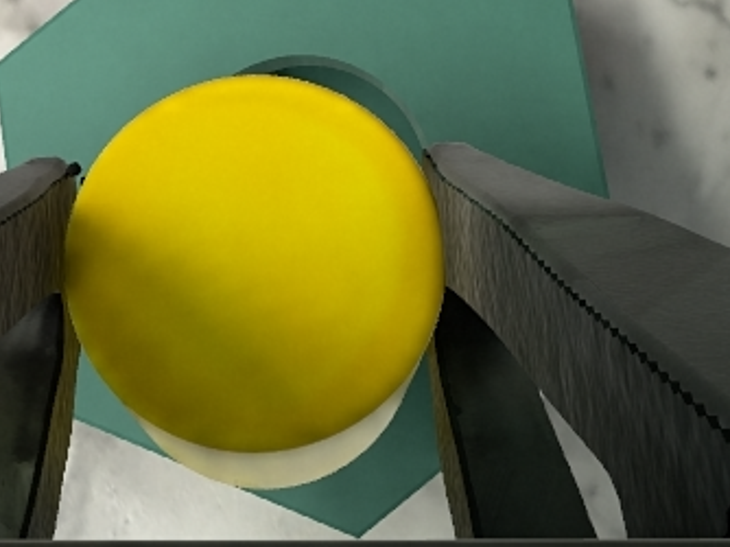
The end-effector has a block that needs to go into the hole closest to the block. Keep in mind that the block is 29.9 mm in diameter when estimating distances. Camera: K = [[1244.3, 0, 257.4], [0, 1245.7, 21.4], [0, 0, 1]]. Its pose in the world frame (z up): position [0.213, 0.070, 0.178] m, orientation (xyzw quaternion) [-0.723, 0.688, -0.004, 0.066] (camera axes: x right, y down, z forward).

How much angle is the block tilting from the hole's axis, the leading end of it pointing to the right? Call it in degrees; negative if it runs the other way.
-3
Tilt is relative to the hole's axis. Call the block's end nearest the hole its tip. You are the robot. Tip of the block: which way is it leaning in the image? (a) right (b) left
b
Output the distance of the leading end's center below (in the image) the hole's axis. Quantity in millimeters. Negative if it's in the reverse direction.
13.5
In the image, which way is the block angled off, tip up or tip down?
Tip down
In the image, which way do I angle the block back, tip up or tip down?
Tip up
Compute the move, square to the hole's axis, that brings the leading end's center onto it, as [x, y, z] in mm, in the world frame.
[13.6, -1.9, 0.0]
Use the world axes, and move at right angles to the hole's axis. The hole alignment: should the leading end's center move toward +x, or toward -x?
+x
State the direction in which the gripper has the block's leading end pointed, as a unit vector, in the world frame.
[-0.34, 0.03, -0.94]
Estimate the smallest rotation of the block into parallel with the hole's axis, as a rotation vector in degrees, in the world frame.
[-2, -20, 0]
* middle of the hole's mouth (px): (301, 187)
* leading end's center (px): (264, 330)
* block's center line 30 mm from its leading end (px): (254, 251)
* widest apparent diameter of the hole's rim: 268 px
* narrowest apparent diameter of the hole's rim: 263 px
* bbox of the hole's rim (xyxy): [171, 55, 435, 321]
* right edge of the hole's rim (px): (435, 187)
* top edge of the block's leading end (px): (265, 186)
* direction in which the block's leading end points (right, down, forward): [0.03, 0.43, 0.90]
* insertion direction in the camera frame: [0.09, 0.10, 0.99]
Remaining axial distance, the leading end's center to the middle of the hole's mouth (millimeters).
Unclear from nearly end-on: roughly 15 to 31 mm. A look from the side would settle it.
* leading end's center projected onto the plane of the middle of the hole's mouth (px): (279, 302)
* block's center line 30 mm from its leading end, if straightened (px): (232, 387)
